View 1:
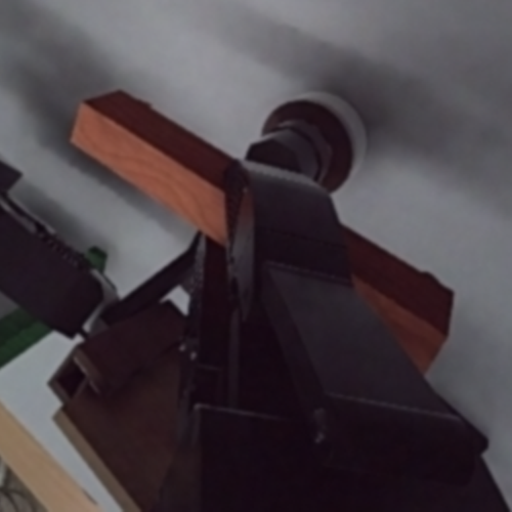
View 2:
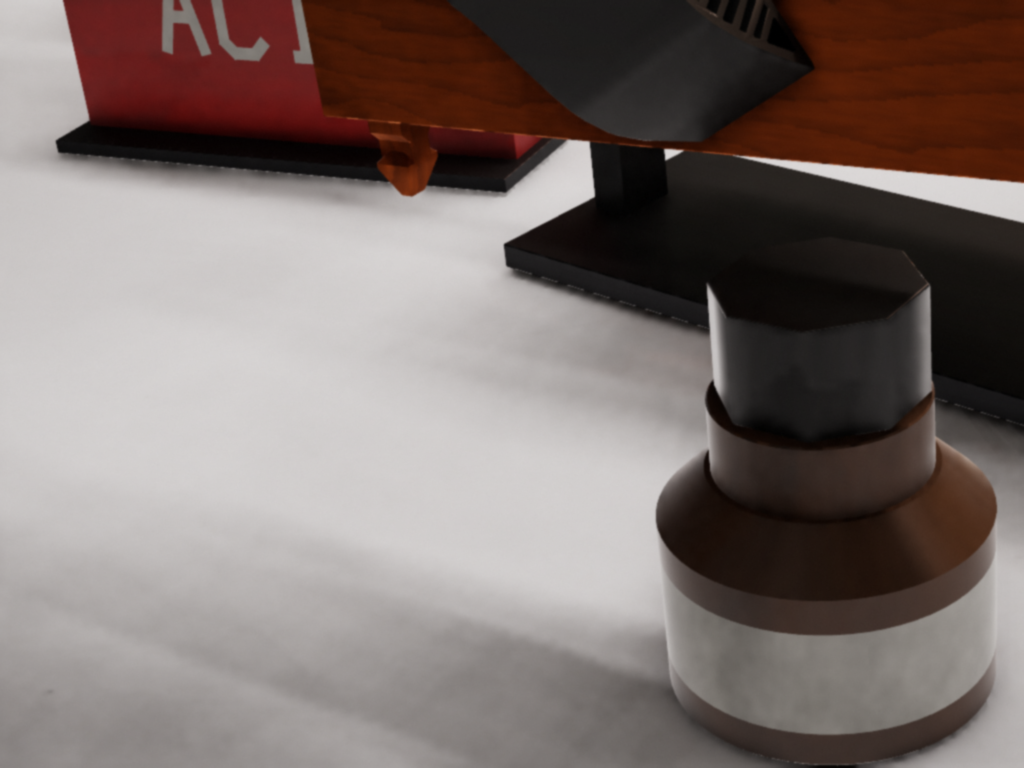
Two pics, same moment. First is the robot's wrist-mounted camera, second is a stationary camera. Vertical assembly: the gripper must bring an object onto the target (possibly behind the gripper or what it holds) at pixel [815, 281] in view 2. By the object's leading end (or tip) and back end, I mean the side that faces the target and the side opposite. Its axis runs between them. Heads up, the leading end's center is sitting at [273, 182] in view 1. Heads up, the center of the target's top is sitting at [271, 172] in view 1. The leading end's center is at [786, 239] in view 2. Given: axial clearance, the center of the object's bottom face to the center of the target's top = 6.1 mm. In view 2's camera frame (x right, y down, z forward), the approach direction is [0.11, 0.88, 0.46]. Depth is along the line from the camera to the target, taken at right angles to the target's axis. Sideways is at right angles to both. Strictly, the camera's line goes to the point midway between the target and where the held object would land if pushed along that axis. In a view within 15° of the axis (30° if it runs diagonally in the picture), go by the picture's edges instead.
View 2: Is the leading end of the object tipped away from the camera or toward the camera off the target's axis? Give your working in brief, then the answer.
If it were straight, the object would be seen about 66° from end-on
It's seen about 68° from end-on
Its back end leans 68 - 66 = 2° away from the camera, so its leading end points toward the camera
Answer: toward
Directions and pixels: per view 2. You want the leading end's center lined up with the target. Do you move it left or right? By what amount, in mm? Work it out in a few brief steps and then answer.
Leading end at [786, 239], target at [815, 281]
Gap along the axis ≈ 6.1 mm
Pushed straight on, it lands at [788, 277]
Its miss has a component of 27.3 px left
Scale that way ≈ 6.91 px/mm
Offset = 27.3 / 6.91 = 4.0 mm
Answer: right, 4.0 mm
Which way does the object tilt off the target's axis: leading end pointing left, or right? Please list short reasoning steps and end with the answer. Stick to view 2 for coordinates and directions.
Leading end at [786, 239]
20 mm back along its center line: [773, 107]
If it were straight, that would be at [779, 109]
The difference has a component of 5.9 px left
At about 7.17 px/mm, that's 5.9 / 7.17 = 0.8 mm
Its back end leans asin(0.8 / 20) = 2° that way, so its leading end points right
Answer: right
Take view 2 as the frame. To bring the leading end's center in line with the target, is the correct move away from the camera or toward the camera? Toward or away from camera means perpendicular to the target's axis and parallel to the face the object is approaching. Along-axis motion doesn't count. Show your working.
View 2: leading end at [786, 239], target at [815, 281]
View 1: leading end at [273, 182], target at [271, 172]
Let g be the gap along the axis, d the offset away from view 2's camera, and s the offset to the right in view 2
s ≈ -4.0 mm
In view 2 it looks 6.4 mm out along the axis: 0.9 g + 0.43 d = 6.4
In view 1 it looks 3.9 mm across the axis (down is positive): 0.85 d - 0.52 s = 3.9
Solving: g = 6.1 mm, d = 2.1 mm
Answer: toward
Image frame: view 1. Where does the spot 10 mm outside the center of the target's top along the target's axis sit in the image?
[261, 179]
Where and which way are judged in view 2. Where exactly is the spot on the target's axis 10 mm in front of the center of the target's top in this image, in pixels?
[812, 218]
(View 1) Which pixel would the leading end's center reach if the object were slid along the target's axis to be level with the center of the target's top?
[279, 177]
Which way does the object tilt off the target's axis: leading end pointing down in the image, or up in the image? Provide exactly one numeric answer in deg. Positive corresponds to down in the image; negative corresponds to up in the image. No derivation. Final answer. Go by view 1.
-3
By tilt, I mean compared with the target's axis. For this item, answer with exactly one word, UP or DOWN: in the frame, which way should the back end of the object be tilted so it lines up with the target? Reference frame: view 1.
UP
